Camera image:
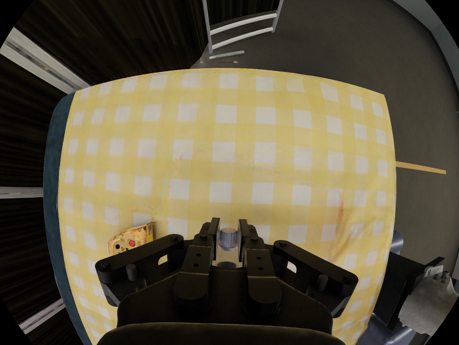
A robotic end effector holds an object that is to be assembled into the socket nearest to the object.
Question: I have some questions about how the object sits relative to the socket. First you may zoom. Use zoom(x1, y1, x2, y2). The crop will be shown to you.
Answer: zoom(180, 190, 280, 290)
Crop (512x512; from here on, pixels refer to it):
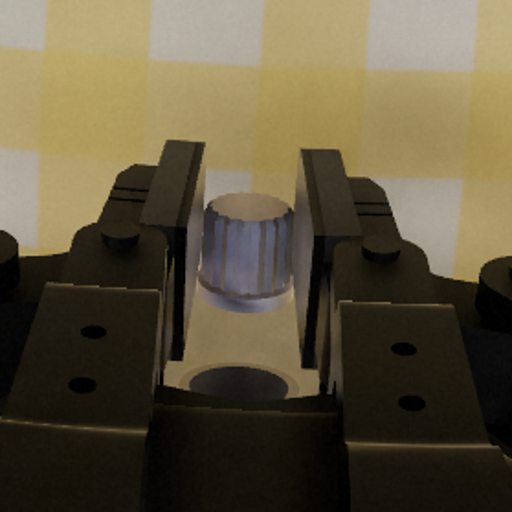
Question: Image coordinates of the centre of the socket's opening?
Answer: (239, 386)
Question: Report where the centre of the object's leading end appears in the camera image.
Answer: (245, 290)
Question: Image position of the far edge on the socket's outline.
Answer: (239, 366)
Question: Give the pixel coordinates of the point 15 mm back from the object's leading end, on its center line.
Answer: (249, 213)
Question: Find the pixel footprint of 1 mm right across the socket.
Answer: 5.5
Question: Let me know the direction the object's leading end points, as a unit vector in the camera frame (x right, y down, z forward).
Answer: [-0.05, 1.00, 0.05]
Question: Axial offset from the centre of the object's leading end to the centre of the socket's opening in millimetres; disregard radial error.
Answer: 19.4 mm
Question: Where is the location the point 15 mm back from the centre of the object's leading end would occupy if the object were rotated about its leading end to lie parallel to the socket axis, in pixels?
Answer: (248, 210)
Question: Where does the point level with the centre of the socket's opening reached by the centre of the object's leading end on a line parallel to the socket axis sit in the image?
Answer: (240, 387)
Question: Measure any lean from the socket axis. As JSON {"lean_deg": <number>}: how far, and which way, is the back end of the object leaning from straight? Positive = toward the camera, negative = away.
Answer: {"lean_deg": 6}
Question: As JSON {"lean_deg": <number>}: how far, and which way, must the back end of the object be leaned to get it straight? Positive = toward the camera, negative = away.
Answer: {"lean_deg": -6}
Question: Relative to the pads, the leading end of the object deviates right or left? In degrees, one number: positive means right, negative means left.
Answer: 0
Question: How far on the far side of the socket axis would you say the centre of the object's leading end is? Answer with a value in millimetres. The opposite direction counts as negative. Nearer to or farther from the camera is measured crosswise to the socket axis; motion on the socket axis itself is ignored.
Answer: -0.4
